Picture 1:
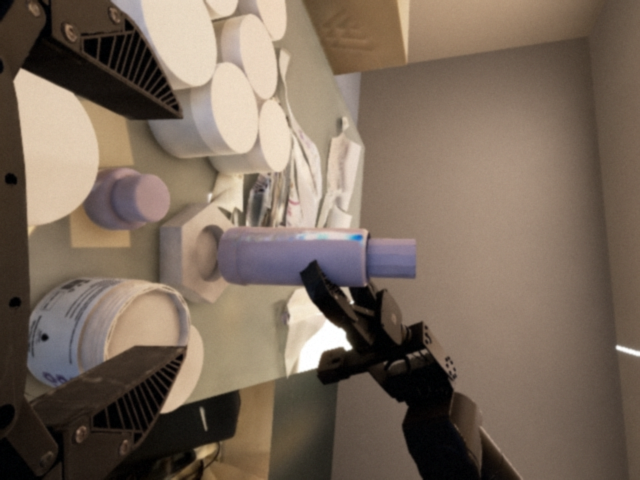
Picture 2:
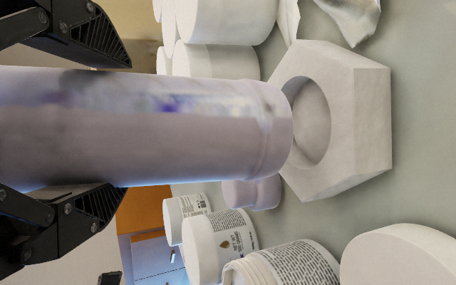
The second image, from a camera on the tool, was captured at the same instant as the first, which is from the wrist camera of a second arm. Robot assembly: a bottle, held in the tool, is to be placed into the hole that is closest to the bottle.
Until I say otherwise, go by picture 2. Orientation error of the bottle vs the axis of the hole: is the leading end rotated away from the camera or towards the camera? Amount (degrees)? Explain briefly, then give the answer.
If it were straight, the bottle would be seen about 60° from end-on
It's seen about 58° from end-on
Its back end leans 60 - 58 = 2° towards the camera, so its leading end points away from the camera
Answer: 2° away
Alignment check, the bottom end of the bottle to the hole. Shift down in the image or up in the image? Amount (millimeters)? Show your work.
Leading end at [268, 130], hole at [298, 123]
Gap along the axis ≈ 28.8 mm
Pushed straight in, it lands at [298, 127]
Its miss has a component of 4.2 px down in the image
Scale that way ≈ 1.21 px/mm
Offset = 4.2 / 1.21 = 3.5 mm
Answer: 3.5 mm up
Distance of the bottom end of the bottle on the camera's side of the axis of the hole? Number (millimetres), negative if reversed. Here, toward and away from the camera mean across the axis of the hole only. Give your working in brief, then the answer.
Picture 2: leading end at [268, 130], hole at [298, 123]
Picture 1: leading end at [230, 255], hole at [212, 253]
Let g be the gap along the axis, d the offset away from picture 2's camera, and s the offset downward in picture 2
s ≈ 3.5 mm
In picture 2 it looks 23.3 mm out along the axis: 0.81 g + 0.59 d - 0.01 s = 23.3
In picture 1 it looks 21.5 mm out along the axis: 0.81 g - 0.35 d - 0.47 s = 21.5
Solving: g = 28.7 mm, d = 0.2 mm
Answer: -0.2
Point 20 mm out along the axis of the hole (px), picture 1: [225, 253]
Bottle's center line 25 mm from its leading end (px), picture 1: [247, 255]
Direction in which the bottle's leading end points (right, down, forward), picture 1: [-0.97, 0.00, 0.25]
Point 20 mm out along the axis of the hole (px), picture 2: [277, 125]
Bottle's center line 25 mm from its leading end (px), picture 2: [239, 130]
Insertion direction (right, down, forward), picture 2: [0.93, -0.10, 0.37]
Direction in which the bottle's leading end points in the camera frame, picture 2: [0.91, -0.02, 0.41]
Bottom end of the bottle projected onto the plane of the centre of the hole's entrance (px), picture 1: [211, 254]
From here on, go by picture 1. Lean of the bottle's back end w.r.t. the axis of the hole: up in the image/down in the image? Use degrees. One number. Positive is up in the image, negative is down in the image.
1
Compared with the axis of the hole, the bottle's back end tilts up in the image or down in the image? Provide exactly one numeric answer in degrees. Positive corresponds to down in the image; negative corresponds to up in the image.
-1
